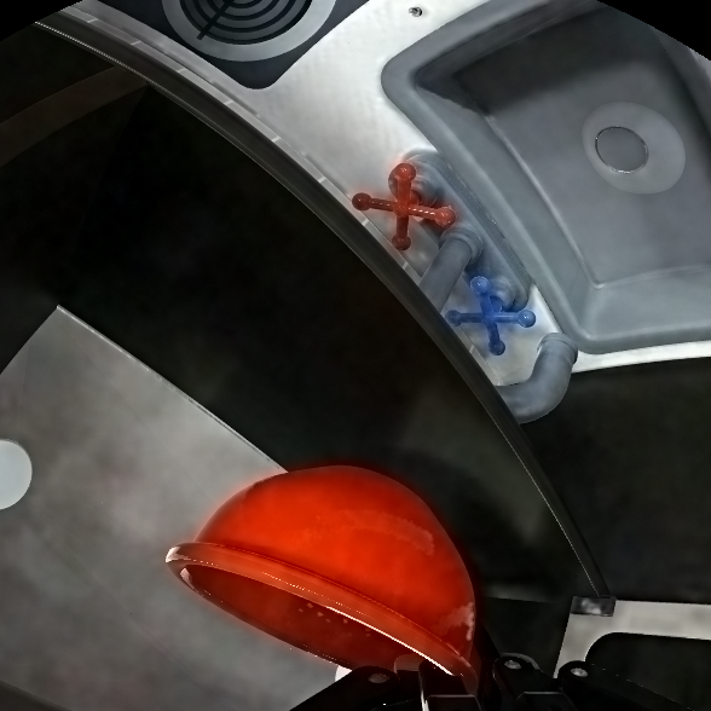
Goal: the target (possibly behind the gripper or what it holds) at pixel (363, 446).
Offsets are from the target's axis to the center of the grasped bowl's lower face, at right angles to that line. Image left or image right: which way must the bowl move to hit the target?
Image left
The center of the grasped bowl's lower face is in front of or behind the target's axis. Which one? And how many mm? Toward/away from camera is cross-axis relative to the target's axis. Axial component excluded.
In front, 14.9 mm
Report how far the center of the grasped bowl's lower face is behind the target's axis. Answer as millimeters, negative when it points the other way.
-14.9
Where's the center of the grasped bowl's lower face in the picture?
(373, 504)
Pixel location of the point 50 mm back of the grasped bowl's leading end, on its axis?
(317, 631)
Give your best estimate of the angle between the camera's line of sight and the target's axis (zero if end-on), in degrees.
58 degrees
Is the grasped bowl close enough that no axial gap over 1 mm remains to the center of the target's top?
No
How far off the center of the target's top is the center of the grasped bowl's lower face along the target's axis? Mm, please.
30.7 mm
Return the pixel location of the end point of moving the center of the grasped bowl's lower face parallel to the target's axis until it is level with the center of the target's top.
(401, 441)
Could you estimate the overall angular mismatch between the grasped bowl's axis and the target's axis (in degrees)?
0 degrees
